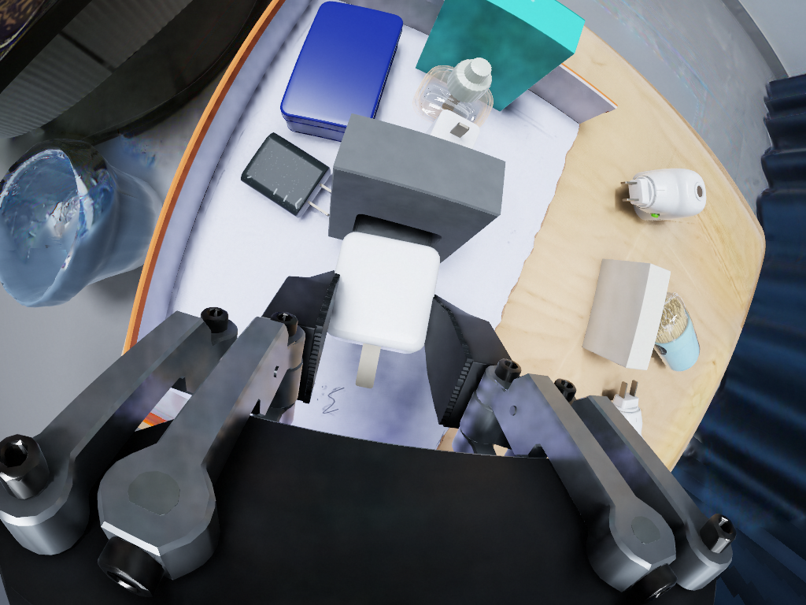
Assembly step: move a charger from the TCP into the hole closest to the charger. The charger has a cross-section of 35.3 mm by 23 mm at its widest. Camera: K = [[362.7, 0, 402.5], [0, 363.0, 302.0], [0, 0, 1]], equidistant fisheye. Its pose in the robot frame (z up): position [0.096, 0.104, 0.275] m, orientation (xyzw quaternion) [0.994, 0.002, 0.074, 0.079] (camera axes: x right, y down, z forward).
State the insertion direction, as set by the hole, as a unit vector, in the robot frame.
[0.23, 0.92, -0.31]

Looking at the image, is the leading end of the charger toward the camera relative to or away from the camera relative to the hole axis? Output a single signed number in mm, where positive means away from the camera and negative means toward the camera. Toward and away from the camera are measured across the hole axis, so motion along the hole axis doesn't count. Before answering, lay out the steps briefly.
Leading end at [392, 246], hole at [395, 234]
Gap along the axis ≈ 12.5 mm
Pushed straight in, it lands at [399, 216]
Its miss has a component of 17.7 px toward the camera
Scale that way ≈ 0.94 px/mm
Offset = 17.7 / 0.94 = 18.8 mm
Final answer: -18.8

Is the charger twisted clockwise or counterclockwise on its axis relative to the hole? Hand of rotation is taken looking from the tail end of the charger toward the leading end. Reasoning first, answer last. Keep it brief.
Across its leading end, its midline runs from [351, 238] to [433, 255]
Matched to the hole, that would run from [351, 236] to [432, 256]
So it's rolled about 8° counterclockwise
Final answer: Counterclockwise

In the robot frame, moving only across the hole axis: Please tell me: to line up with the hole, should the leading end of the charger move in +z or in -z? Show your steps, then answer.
Move right ≈ 0.1 mm, along [0.97, -0.20, 0.12]
Move away from the camera ≈ 18.7 mm, along [0.05, -0.33, -0.94]
z: 0.1 × 0.12 + 18.7 × -0.94 = -17.6 mm
Final answer: -z

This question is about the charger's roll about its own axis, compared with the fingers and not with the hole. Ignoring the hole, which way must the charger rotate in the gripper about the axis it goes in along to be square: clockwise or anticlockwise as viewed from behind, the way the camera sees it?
clockwise

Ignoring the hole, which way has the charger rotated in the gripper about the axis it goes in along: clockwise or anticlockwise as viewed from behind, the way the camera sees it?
anticlockwise

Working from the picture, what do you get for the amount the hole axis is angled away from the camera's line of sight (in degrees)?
68

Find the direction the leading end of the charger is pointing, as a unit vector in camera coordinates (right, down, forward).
[0.19, -0.97, 0.18]

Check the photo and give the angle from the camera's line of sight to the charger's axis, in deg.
71
